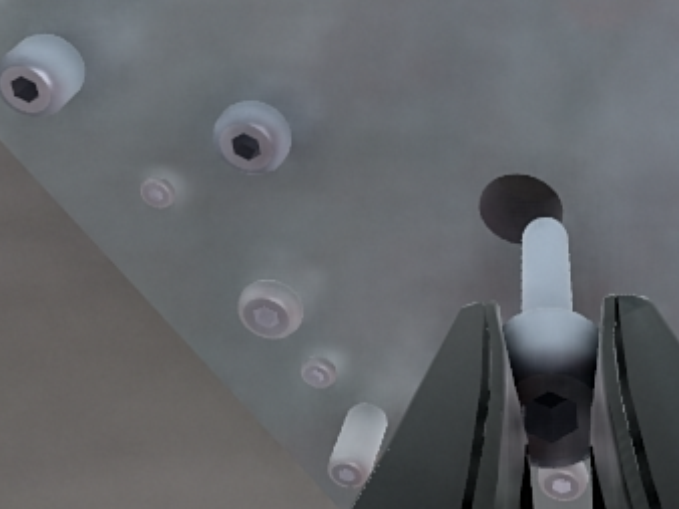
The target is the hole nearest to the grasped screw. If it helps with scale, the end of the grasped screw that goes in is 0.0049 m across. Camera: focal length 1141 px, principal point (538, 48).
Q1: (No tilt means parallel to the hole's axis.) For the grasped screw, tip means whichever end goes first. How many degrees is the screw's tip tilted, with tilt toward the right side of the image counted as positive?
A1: -7°
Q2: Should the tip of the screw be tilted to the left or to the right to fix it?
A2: The tip should be tilted to the right.
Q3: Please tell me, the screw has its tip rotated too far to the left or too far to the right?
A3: Too far to the left.
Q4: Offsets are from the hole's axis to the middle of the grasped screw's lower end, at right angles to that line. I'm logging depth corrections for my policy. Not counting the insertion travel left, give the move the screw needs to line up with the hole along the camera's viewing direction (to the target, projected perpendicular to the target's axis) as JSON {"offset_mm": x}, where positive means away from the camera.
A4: {"offset_mm": 4}
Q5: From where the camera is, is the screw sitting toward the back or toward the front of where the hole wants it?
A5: front
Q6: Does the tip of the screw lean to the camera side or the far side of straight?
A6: It leans to the far side, by 11°.
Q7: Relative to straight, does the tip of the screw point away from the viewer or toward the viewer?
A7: away
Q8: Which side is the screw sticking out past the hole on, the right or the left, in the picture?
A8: right
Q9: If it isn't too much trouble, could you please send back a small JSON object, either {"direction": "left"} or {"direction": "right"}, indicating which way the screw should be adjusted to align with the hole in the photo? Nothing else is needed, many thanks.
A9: {"direction": "left"}
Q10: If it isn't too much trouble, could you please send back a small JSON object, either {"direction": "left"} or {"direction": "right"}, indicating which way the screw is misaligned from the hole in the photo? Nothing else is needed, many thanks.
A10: {"direction": "right"}
